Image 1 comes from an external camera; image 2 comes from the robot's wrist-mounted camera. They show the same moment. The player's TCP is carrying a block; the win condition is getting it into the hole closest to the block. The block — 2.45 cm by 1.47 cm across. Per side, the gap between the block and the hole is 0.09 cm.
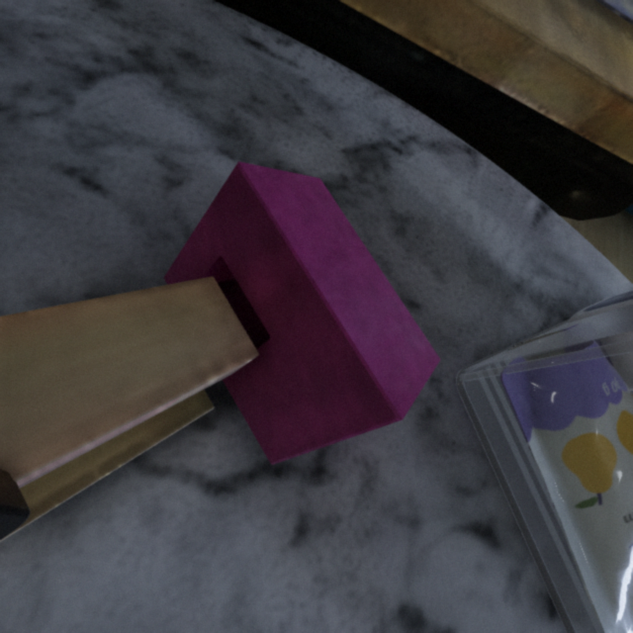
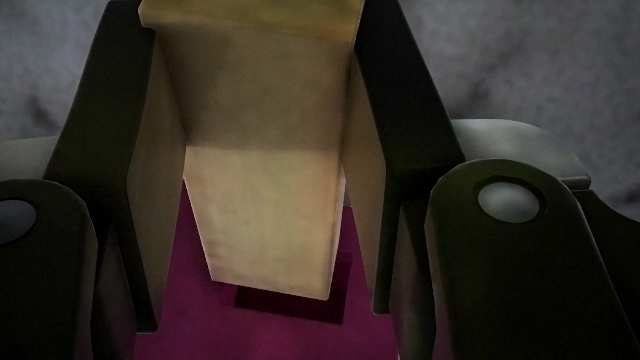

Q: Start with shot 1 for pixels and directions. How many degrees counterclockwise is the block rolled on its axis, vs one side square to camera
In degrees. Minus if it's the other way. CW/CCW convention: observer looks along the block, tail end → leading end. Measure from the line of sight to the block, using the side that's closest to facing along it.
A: 15
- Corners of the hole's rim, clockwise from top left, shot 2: (235, 234), (354, 253), (343, 325), (217, 304)
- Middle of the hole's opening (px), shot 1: (230, 310)
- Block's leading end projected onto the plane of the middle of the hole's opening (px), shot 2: (276, 265)
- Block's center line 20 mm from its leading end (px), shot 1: (153, 351)
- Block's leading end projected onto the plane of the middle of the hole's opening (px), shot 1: (231, 323)
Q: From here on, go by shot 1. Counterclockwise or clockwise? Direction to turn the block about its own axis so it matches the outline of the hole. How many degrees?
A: 1° counterclockwise
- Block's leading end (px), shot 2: (276, 259)
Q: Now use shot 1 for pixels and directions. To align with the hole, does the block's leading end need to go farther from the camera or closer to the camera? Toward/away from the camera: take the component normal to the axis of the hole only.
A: Closer
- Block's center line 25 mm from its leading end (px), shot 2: (272, 198)
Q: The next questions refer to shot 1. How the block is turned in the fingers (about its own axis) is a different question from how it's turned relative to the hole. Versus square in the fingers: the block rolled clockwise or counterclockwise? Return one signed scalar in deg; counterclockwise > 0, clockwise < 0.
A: -15
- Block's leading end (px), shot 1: (223, 326)
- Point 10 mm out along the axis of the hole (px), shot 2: (287, 257)
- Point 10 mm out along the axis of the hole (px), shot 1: (200, 320)
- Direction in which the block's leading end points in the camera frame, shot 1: [0.54, -0.26, 0.80]
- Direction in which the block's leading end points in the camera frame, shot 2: [-0.03, 0.54, 0.84]
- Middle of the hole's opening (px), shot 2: (287, 278)
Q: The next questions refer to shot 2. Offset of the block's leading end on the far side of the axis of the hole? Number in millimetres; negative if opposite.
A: 3.1
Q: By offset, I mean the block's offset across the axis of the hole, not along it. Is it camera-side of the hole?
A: No.
